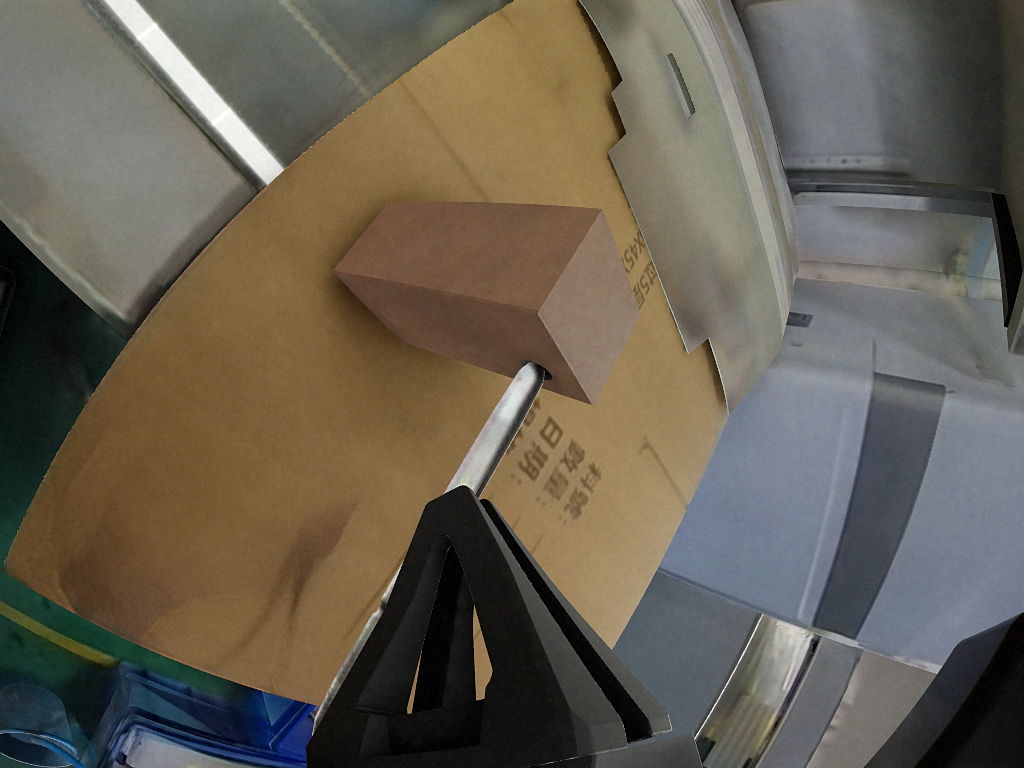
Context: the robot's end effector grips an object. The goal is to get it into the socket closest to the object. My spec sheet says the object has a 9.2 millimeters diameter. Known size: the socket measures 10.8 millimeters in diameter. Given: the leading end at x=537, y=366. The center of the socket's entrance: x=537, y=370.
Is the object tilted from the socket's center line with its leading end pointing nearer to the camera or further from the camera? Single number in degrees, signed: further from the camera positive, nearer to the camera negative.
1
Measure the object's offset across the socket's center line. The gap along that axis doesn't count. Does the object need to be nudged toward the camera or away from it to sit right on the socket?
Away from it
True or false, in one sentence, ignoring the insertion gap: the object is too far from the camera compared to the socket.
False, it is not too far from the camera.
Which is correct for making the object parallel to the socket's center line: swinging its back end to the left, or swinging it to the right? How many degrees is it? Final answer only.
0°
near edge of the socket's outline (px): x=540, y=365
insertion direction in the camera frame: [0.50, -0.82, 0.28]
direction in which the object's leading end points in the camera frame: [0.49, -0.82, 0.30]
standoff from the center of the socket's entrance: 1.5 mm
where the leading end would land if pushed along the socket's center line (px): x=539, y=362
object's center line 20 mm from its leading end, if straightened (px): x=504, y=421
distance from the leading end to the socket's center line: 7.5 mm
